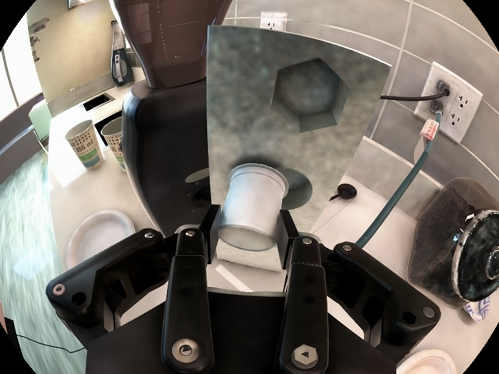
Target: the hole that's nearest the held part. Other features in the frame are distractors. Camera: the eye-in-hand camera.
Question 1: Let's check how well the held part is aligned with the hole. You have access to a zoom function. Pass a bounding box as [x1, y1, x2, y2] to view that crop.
[170, 100, 350, 280]
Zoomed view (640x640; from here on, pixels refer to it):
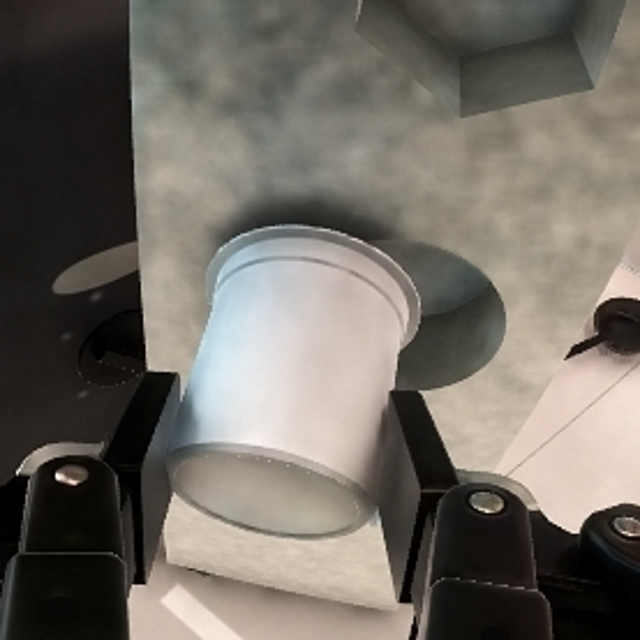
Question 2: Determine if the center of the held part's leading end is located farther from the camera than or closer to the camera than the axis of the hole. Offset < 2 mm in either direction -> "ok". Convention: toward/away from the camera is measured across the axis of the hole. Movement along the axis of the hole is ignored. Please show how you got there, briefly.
Leading end at (312, 300), hole at (398, 323)
Gap along the axis ≈ 1.7 mm
Pushed straight in, it lands at (313, 295)
Its miss has a component of 14.0 px closer to the camera
Scale that way ≈ 3.3 px/mm
Offset = 14.0 / 3.3 = 4.2 mm
Final answer: Closer
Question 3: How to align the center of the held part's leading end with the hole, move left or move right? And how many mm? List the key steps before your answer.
Leading end at (312, 300), hole at (398, 323)
Gap along the axis ≈ 1.7 mm
Pushed straight in, it lands at (313, 295)
Its miss has a component of 88.3 px left
Scale that way ≈ 4.69 px/mm
Offset = 88.3 / 4.69 = 18.8 mm
Final answer: 18.8 mm right
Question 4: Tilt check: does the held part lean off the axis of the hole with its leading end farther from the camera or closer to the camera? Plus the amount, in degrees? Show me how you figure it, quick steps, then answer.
If it were straight, the held part would be seen about 45° from end-on
It's seen about 51° from end-on
Its tail end leans 51 - 45 = 6° farther from the camera, so its leading end points closer to the camera
Final answer: 6° closer
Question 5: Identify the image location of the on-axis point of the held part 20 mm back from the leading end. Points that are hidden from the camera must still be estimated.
(294, 379)
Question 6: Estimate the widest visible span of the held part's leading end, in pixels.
217
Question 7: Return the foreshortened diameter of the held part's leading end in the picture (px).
137
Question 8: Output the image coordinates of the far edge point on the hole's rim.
(382, 389)
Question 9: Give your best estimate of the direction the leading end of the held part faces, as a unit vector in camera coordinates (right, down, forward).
[0.20, -0.77, 0.61]
